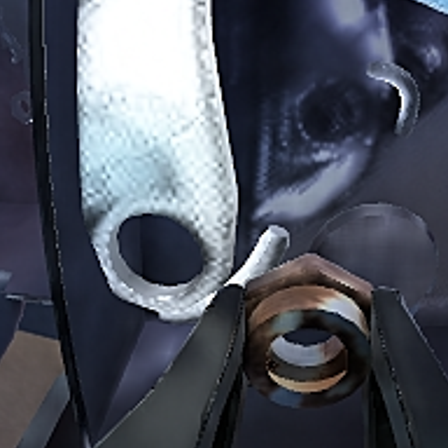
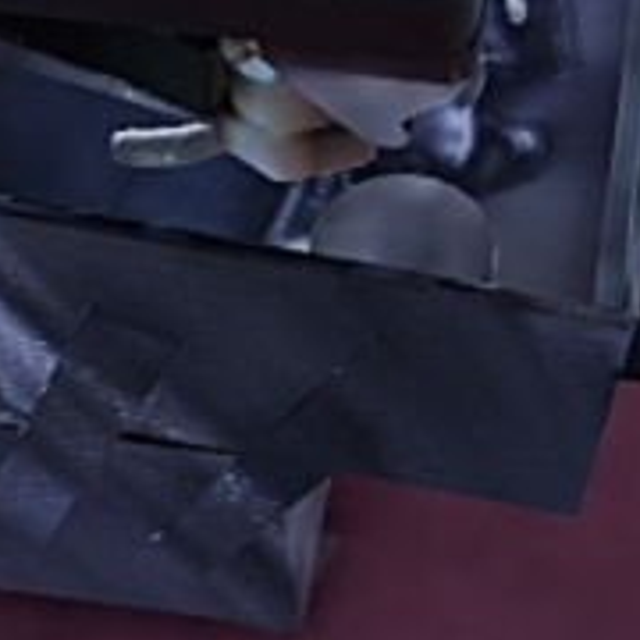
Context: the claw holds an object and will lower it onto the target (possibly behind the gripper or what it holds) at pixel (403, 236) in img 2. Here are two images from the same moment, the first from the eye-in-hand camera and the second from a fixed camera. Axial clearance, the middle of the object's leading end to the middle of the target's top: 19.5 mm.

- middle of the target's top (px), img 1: (374, 273)
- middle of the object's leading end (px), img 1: (307, 314)
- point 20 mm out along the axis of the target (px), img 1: (389, 323)
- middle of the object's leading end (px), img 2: (305, 125)
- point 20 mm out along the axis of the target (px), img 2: (404, 149)
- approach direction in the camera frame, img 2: [0.00, 0.55, 0.83]
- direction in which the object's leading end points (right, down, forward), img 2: [0.02, 0.61, 0.79]
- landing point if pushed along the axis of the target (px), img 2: (312, 211)
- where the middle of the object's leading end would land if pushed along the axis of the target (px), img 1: (304, 266)
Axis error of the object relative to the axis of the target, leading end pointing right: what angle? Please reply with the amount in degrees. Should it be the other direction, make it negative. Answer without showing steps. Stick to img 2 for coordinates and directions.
1
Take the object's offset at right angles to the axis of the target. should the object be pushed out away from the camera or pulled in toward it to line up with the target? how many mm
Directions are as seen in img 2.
pulled in toward the camera, 6.3 mm
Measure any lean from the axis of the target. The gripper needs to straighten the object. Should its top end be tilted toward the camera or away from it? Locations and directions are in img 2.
toward
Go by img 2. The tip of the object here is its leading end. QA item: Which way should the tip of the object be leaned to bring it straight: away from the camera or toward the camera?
The tip should be leaned 5° away from the camera.
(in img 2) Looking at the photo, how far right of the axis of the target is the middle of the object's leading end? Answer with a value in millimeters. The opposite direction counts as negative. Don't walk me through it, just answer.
-15.1
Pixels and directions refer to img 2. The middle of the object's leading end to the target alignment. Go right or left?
right
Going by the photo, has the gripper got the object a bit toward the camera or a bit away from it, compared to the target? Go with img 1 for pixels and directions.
A bit toward the camera, 5.6 mm.
